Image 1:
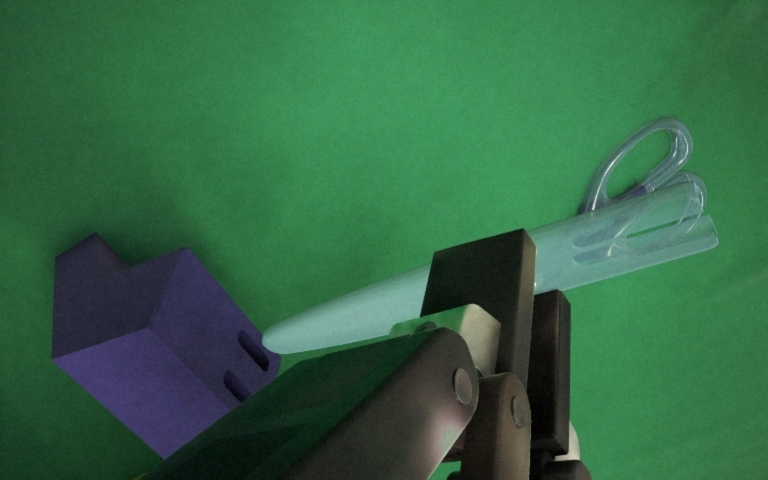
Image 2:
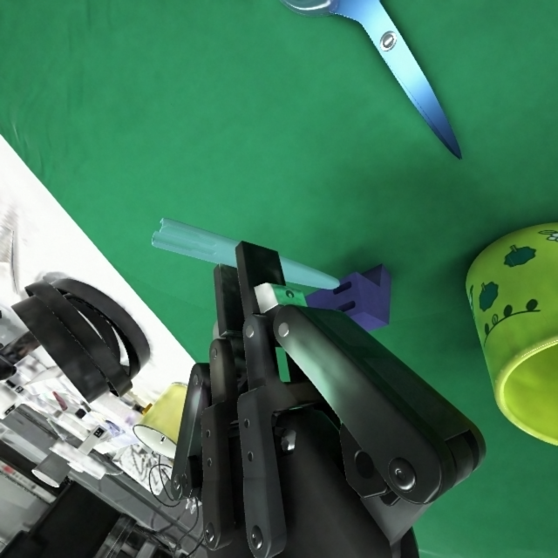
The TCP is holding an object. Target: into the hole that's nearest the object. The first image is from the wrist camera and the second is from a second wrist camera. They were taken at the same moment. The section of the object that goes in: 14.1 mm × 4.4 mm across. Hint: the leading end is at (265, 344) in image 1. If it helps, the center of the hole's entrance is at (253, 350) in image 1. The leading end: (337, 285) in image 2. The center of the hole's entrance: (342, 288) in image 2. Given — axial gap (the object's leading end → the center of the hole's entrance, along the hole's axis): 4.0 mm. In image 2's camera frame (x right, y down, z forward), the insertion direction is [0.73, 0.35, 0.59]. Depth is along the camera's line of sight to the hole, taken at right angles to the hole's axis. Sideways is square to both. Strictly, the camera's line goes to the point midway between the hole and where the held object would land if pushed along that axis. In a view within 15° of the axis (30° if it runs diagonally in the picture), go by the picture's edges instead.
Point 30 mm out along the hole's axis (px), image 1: (349, 321)
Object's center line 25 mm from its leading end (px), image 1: (338, 322)
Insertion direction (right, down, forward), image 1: [-0.89, 0.30, 0.35]
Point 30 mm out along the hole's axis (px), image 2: (312, 271)
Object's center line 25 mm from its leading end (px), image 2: (310, 277)
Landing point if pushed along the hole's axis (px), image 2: (341, 287)
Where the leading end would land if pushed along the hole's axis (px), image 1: (253, 347)
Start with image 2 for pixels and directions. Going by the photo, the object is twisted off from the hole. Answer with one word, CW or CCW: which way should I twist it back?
CW
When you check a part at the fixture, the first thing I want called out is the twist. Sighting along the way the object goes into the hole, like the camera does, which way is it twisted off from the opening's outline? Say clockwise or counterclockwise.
counterclockwise
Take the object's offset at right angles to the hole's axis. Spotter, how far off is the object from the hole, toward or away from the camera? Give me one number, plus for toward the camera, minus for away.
-1 mm
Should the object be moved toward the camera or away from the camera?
toward the camera
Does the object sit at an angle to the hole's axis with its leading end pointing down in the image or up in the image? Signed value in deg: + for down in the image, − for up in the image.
-9
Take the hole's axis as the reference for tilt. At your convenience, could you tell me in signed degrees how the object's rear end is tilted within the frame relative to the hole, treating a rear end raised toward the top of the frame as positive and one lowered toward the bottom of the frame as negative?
-9°
